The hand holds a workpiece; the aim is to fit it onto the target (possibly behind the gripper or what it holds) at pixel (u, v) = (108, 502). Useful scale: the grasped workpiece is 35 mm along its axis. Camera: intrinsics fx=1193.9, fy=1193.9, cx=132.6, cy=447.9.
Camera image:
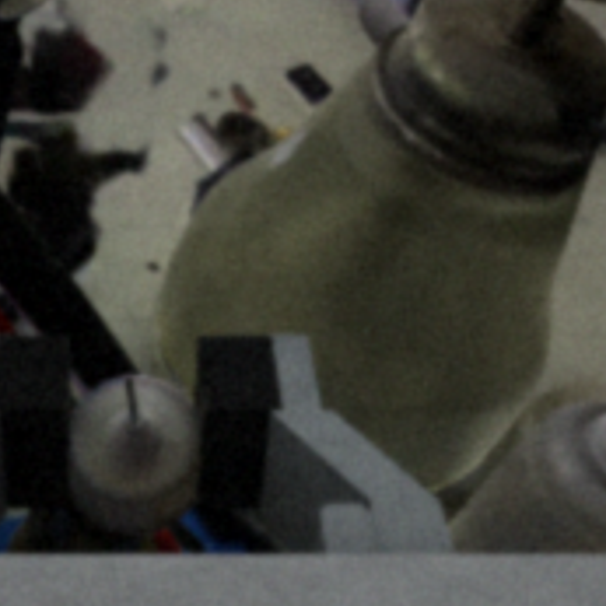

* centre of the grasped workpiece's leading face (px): [134, 465]
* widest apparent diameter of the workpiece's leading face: 143 px
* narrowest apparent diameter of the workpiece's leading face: 136 px
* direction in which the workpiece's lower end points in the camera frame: [-0.01, 0.30, 0.95]
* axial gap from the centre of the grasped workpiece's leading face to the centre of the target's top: 5 mm
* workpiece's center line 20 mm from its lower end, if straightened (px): [176, 373]
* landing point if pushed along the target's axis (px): [124, 485]
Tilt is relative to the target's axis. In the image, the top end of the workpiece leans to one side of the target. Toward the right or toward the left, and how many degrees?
Toward the left, 7°
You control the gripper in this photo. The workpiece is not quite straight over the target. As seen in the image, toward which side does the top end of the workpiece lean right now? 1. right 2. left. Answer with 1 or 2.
2
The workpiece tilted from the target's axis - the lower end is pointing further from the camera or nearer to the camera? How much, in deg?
24 degrees further
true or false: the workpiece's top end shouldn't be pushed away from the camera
false
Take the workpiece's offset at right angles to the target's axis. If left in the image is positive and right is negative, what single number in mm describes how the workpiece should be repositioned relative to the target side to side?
+1 mm
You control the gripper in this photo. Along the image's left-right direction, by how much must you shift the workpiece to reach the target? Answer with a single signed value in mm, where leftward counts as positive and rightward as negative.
+1 mm
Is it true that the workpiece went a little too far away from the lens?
Yes
